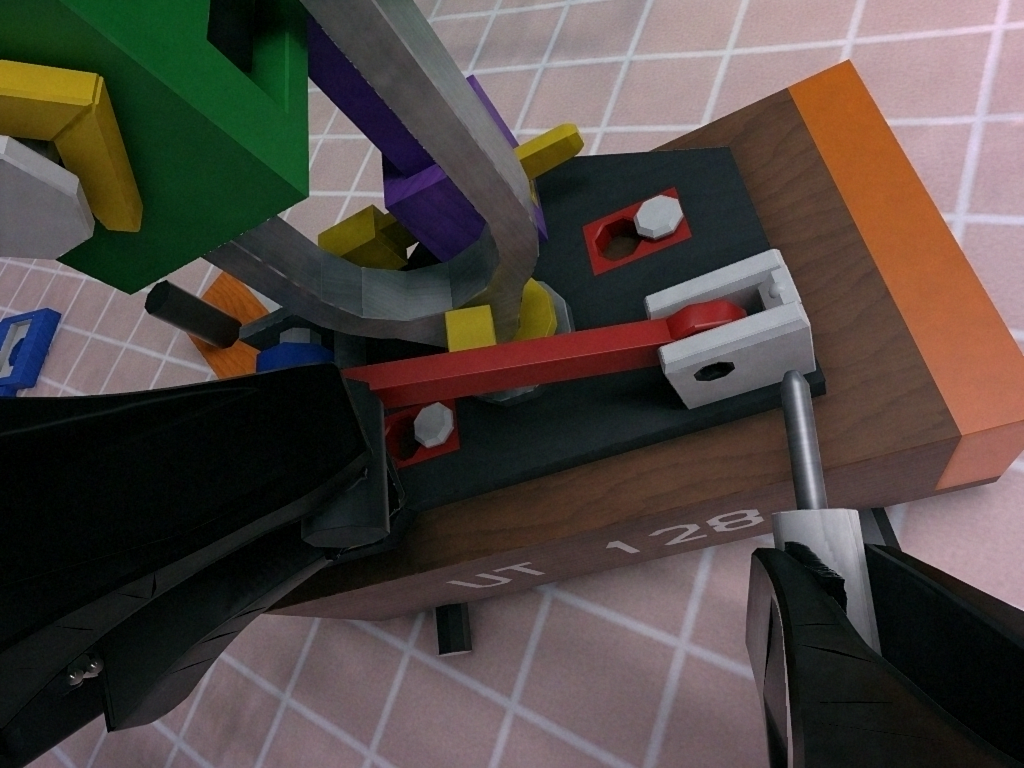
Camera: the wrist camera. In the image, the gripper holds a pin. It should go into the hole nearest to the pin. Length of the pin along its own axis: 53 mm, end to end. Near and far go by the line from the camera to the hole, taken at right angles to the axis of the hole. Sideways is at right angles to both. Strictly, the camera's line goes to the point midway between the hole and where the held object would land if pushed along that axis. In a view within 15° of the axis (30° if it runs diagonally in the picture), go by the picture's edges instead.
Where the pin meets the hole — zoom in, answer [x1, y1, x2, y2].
[670, 280, 980, 590]
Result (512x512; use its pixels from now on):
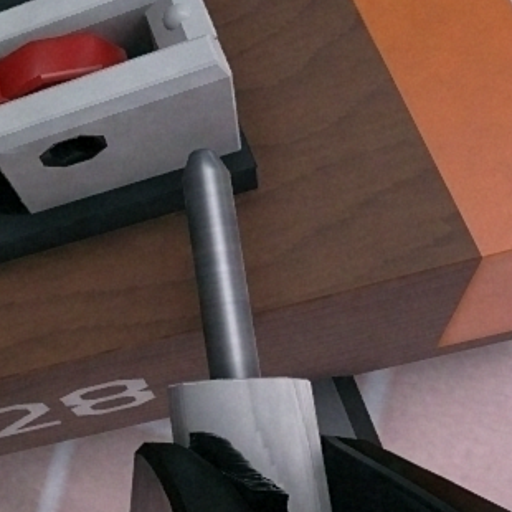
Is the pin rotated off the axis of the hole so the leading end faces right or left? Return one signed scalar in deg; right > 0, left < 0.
+11.1
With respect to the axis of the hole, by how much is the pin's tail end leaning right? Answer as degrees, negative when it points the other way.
-11.1
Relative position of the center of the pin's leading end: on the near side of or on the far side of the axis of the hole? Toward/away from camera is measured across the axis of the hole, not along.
near side
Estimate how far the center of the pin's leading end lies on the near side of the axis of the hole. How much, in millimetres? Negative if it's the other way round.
+2
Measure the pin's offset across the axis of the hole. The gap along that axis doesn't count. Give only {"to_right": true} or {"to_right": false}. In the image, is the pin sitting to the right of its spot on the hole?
{"to_right": true}
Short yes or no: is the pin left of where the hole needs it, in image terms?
No
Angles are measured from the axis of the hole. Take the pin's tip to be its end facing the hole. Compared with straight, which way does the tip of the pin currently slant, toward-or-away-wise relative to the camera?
Toward the camera
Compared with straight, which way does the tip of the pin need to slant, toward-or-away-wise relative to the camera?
Away from the camera
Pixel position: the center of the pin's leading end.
(201, 150)
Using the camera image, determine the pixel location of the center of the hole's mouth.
(73, 151)
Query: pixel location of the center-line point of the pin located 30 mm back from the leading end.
(241, 419)
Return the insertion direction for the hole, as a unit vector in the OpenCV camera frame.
[-0.14, -0.88, 0.45]
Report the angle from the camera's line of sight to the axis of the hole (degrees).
66.3 degrees
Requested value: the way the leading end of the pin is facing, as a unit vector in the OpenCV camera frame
[-0.02, -0.96, 0.28]
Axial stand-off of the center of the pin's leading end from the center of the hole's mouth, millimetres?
6 mm
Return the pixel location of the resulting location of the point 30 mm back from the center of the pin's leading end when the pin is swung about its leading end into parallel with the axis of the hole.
(302, 409)
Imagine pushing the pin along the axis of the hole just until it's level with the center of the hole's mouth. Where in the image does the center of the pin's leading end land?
(185, 108)
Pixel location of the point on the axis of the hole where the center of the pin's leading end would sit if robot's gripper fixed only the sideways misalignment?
(86, 192)
